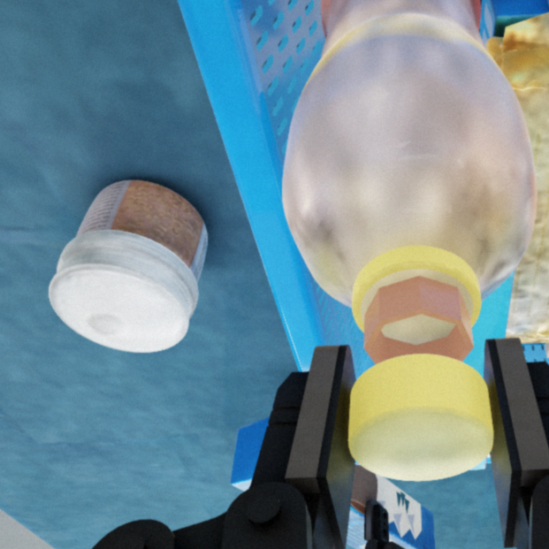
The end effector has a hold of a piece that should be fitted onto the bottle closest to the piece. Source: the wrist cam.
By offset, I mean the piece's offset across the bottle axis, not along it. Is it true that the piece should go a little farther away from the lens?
No
